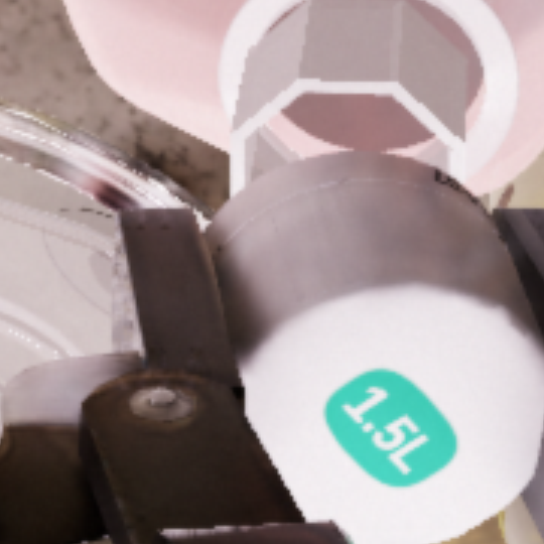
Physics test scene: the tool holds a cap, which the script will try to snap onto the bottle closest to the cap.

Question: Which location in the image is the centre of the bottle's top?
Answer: [344, 179]
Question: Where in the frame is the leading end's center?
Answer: [344, 289]
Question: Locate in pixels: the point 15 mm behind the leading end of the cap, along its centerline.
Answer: [374, 379]
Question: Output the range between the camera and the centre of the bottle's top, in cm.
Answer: 18.3 cm
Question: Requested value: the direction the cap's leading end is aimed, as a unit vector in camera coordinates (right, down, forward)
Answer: [0.00, -0.47, 0.88]
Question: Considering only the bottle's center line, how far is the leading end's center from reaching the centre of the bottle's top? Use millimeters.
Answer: 15 mm
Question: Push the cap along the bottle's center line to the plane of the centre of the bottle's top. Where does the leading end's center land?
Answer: [353, 200]
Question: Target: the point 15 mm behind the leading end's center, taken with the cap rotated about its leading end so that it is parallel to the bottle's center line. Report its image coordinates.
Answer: [334, 388]
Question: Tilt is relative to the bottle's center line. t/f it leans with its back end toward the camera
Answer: true
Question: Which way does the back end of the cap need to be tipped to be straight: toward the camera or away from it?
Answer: The back end needs to be tipped away from the camera.
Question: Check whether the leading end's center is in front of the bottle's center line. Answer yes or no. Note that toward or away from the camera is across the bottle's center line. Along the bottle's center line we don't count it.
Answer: No
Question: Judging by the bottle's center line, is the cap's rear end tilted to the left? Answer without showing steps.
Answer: No
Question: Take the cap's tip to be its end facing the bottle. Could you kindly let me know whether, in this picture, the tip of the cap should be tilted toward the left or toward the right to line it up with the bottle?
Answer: The tip should be tilted toward the right.
